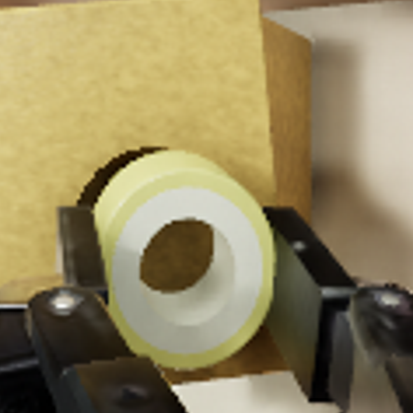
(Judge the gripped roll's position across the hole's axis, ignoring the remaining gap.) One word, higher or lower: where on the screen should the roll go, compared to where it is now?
lower
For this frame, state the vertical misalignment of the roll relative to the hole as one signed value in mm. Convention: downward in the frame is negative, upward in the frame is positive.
+1.6 mm
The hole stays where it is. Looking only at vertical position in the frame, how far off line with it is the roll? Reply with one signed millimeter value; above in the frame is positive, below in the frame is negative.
+1.6 mm
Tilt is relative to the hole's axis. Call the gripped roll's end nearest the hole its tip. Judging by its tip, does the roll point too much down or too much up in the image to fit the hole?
up
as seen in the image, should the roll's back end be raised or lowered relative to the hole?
it should be raised.
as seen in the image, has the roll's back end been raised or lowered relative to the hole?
it's been lowered.
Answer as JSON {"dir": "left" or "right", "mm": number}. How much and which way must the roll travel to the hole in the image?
{"dir": "left", "mm": 2.4}
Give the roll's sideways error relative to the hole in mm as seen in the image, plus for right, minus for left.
+2.4 mm
